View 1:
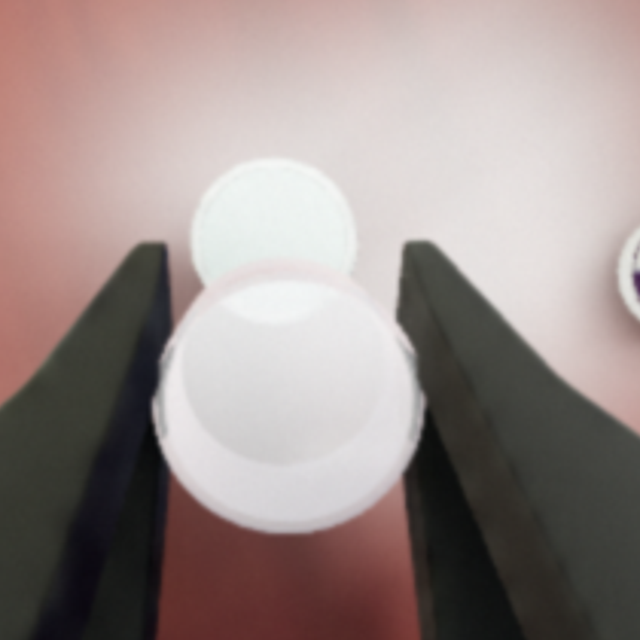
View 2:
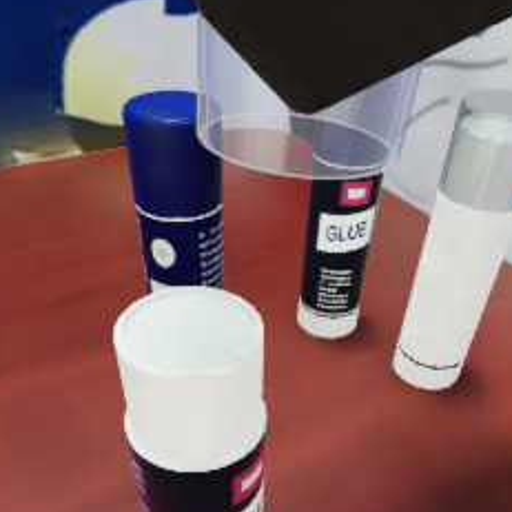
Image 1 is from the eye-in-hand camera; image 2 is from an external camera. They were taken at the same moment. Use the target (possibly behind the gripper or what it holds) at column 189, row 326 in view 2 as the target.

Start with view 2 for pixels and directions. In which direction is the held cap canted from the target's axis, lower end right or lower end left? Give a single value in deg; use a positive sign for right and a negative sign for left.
-4
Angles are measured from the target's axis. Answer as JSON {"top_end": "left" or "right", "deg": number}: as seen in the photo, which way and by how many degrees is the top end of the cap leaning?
{"top_end": "right", "deg": 4}
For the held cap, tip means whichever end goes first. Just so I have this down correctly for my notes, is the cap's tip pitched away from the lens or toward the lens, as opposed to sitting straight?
Toward
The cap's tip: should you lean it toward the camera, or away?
away
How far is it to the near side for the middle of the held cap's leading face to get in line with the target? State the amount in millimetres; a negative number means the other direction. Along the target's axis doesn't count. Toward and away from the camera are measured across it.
4.5
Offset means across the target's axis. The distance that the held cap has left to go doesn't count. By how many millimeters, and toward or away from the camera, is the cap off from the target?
4.5 mm away from the camera.
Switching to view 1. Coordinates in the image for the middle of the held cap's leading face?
[283, 366]
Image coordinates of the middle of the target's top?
[273, 239]
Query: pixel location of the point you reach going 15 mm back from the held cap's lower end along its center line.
[286, 389]
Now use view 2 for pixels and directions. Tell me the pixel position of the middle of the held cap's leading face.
[298, 141]
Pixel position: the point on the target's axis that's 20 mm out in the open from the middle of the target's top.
[179, 197]
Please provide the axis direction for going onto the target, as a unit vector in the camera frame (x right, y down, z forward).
[-0.03, 0.71, 0.70]
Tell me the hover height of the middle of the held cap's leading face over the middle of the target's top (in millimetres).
25.3
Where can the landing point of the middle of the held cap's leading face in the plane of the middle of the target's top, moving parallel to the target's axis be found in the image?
[285, 309]
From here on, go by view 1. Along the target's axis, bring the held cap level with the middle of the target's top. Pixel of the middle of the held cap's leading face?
[285, 352]
